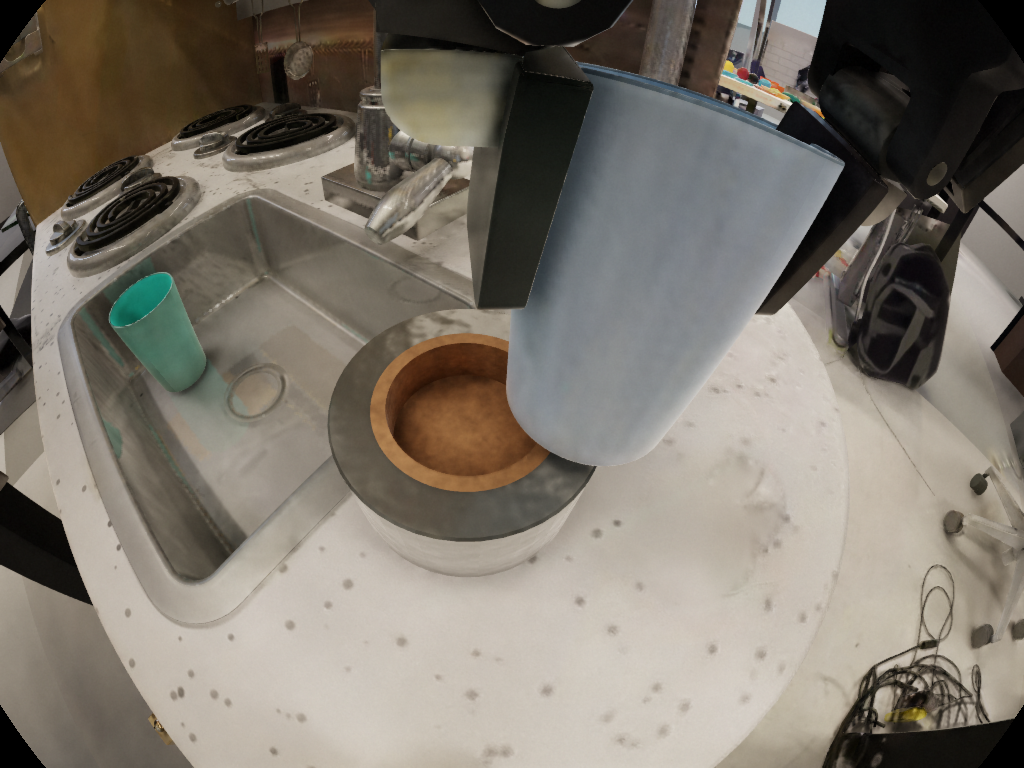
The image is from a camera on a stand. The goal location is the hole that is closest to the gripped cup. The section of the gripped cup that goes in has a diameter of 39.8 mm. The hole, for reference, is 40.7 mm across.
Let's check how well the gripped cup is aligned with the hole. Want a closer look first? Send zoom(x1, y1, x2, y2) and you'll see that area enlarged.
zoom(340, 0, 960, 620)
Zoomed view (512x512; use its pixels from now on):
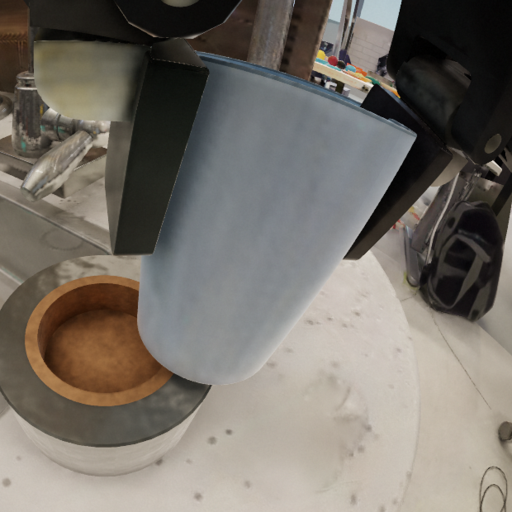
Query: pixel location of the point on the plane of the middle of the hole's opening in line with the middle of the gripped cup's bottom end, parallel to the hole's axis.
(196, 349)
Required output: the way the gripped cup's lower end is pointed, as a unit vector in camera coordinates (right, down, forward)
[-0.13, 0.68, 0.72]
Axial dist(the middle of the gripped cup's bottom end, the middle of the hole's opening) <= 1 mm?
no
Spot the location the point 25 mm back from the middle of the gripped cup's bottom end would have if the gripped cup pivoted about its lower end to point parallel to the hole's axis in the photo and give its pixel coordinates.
(229, 262)
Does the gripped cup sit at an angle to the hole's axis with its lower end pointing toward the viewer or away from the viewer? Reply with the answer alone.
toward
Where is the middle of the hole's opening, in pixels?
(104, 332)
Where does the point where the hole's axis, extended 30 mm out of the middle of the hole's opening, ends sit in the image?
(105, 256)
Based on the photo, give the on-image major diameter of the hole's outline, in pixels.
134
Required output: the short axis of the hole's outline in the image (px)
109
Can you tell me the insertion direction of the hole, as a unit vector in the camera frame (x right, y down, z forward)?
[-0.09, 0.62, 0.78]
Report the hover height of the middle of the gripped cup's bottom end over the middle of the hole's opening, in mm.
10.4
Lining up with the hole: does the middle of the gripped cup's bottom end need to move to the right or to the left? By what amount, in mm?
28.2 mm left
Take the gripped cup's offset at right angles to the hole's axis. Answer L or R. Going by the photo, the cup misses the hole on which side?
R
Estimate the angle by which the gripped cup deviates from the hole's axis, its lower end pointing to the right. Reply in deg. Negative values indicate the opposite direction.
-1.2
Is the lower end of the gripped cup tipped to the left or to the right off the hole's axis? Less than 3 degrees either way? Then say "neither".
neither
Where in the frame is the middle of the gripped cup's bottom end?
(204, 328)
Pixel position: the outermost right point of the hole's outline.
(171, 345)
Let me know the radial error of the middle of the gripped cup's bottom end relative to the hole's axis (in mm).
28.2
